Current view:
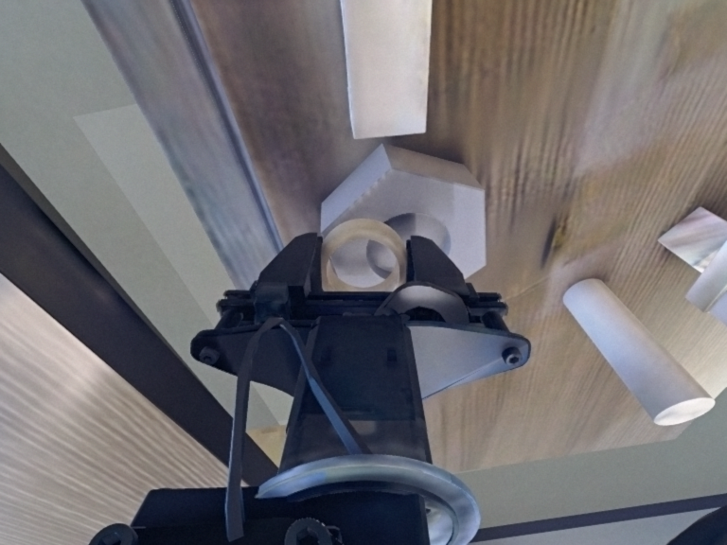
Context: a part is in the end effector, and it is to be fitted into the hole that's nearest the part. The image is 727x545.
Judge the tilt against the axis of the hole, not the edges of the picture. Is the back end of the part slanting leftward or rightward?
It slants leftward.
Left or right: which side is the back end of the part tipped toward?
Left
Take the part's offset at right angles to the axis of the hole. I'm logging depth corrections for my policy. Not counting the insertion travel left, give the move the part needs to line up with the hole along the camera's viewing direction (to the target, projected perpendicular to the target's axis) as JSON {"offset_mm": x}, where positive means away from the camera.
{"offset_mm": 8}
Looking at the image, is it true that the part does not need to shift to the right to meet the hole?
No
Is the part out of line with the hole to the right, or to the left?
left
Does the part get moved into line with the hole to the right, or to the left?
right
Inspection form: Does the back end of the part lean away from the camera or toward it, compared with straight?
The back end leans 12° toward the camera.
